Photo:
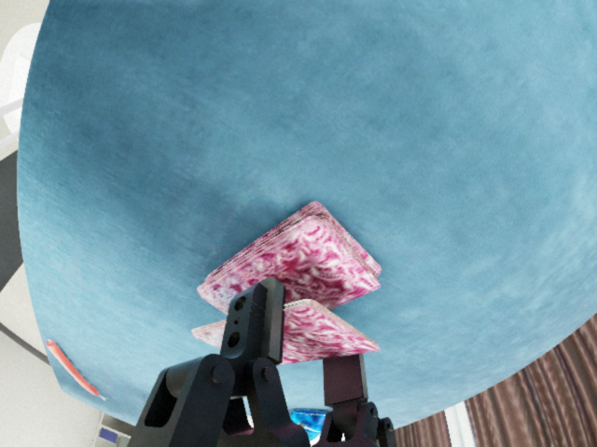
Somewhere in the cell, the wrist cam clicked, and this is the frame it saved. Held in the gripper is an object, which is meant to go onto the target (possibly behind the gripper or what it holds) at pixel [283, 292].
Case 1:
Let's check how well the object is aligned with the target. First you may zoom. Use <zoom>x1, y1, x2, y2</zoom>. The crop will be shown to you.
<zoom>180, 147, 480, 447</zoom>
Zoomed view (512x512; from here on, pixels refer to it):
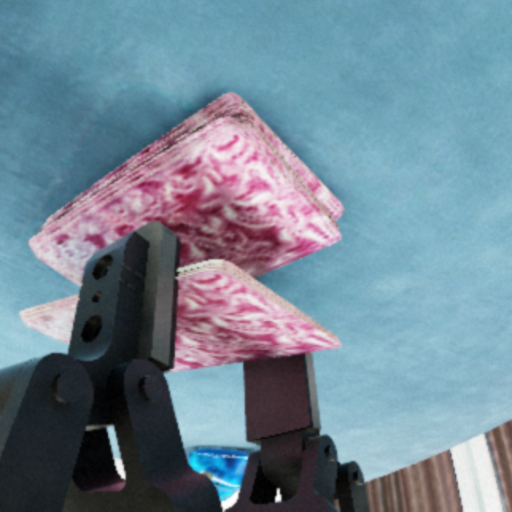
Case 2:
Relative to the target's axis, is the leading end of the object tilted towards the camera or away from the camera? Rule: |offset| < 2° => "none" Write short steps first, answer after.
If it were straight, the object would be seen about 59° from end-on
It's seen about 70° from end-on
Its back end leans 70 - 59 = 11° away from the camera, so its leading end points towards the camera
Answer: Towards
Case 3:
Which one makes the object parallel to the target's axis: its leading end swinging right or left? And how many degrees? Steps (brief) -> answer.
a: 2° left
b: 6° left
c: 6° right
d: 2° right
Leading end at [172, 328]
10 mm back along its center line: [167, 358]
If it were straight, that would be at [170, 356]
The difference has a component of 3.6 px left
At about 3.46 px/mm, that's 3.6 / 3.46 = 1.0 mm
Its back end leans asin(1.0 / 10) = 6° that way, so its leading end points right
Answer: b
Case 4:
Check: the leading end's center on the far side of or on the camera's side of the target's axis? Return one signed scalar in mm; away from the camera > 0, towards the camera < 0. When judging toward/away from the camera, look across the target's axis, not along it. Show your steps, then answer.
Leading end at [172, 328], target at [177, 247]
Gap along the axis ≈ 25.2 mm
Pushed straight on, it lands at [176, 264]
Its miss has a component of 16.5 px away from the camera
Scale that way ≈ 1.93 px/mm
Offset = 16.5 / 1.93 = 8.5 mm
Answer: 8.5
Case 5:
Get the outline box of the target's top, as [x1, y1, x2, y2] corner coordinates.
[25, 118, 340, 327]
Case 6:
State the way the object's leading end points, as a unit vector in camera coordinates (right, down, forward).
[0.13, -0.72, 0.69]
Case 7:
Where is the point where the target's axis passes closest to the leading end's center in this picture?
[172, 312]
